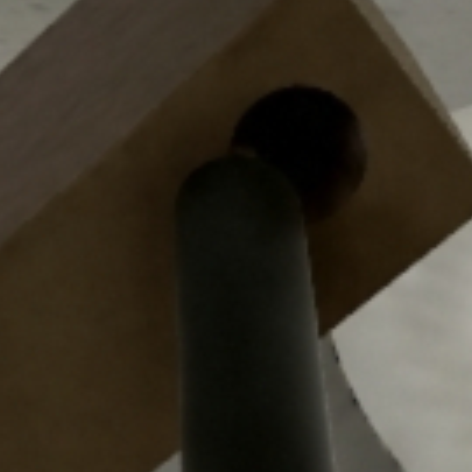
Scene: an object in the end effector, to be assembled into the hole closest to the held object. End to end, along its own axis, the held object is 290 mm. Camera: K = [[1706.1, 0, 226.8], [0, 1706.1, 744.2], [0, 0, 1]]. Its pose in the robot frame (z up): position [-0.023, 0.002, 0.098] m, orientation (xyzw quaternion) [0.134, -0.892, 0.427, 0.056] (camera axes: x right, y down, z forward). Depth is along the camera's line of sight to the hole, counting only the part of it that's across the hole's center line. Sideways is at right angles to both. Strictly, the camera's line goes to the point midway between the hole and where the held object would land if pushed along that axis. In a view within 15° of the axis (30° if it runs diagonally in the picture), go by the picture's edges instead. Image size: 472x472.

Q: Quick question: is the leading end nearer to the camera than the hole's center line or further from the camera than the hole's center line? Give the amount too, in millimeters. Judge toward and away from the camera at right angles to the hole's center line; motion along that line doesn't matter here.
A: 1 mm further

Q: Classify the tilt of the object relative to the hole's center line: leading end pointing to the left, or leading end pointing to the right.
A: right

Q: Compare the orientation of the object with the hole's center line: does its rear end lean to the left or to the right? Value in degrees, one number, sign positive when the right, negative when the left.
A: -8

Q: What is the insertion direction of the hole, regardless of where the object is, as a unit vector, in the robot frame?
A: [0.34, -0.94, 0.00]

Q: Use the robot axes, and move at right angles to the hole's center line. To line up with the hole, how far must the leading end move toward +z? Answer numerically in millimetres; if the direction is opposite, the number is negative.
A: 4

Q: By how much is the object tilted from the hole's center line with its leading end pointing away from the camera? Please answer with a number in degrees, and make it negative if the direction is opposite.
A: -2

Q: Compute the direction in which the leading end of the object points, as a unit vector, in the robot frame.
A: [0.25, -0.96, 0.10]
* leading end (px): [237, 213]
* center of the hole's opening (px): [298, 157]
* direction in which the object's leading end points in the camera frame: [-0.03, -0.72, 0.69]
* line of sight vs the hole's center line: 25 degrees
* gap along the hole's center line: 3 mm
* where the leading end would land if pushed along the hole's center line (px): [232, 197]
